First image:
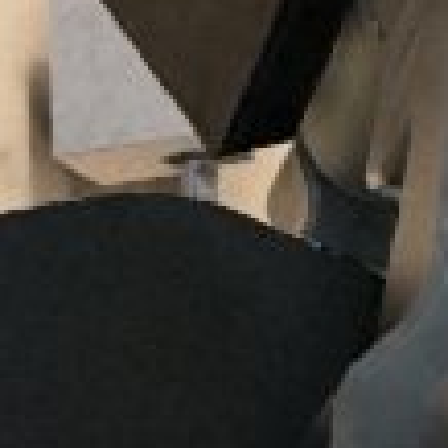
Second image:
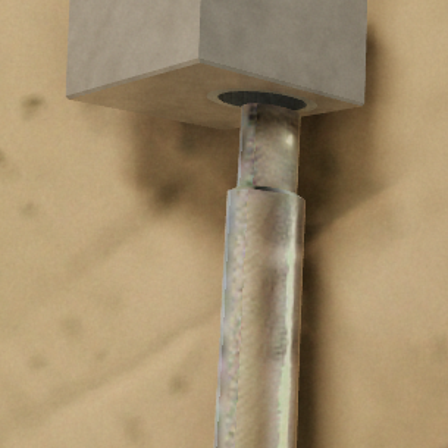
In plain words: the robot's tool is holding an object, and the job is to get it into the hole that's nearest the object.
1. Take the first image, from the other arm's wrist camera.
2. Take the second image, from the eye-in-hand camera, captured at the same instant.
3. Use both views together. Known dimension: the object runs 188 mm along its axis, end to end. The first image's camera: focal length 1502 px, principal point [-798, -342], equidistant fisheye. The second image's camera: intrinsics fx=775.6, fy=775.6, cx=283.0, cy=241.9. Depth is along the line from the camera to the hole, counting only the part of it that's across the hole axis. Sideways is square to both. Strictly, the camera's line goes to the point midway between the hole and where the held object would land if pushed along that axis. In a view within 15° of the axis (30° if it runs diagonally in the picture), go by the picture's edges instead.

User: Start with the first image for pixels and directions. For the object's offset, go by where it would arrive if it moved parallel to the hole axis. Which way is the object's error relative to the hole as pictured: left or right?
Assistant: Right

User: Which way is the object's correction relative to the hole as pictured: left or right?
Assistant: Left
